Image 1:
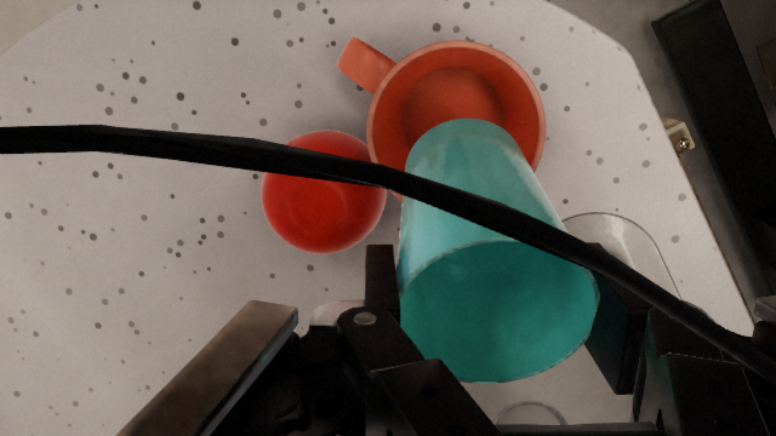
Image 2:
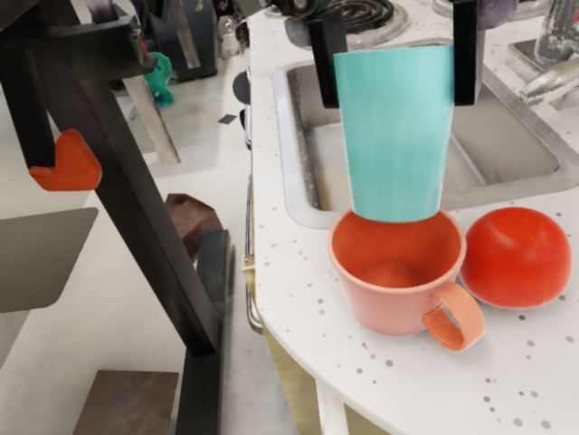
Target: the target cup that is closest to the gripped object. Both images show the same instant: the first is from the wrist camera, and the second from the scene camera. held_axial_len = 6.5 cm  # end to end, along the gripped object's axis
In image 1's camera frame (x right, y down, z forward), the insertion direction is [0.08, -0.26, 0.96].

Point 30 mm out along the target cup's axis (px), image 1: (457, 146)
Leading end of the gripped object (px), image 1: (463, 168)
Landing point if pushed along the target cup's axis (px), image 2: (394, 221)
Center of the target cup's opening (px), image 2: (394, 238)
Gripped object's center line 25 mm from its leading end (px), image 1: (473, 215)
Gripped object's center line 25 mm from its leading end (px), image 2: (395, 152)
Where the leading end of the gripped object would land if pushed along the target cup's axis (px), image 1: (462, 164)
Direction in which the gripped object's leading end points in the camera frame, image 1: [-0.02, -0.60, 0.80]
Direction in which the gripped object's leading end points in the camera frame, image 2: [0.06, 0.94, 0.32]
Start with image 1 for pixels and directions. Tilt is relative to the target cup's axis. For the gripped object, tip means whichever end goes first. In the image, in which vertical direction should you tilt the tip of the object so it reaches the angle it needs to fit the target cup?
Down
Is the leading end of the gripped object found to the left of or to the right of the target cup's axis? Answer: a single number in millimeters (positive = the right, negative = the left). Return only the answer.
3
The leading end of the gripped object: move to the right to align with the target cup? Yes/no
No
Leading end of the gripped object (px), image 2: (394, 209)
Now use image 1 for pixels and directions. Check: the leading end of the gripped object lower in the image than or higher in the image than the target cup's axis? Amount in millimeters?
10 mm lower
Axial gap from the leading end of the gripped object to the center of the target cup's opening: 7 mm
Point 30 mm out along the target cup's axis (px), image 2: (394, 183)
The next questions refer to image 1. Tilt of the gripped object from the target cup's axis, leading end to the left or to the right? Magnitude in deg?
5° left
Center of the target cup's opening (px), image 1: (455, 133)
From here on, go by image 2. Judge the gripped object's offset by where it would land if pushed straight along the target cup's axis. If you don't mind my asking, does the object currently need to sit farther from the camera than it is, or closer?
closer
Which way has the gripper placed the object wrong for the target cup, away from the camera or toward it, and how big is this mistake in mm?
Away from the camera, 11 mm.
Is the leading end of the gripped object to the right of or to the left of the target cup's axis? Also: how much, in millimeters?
0 mm
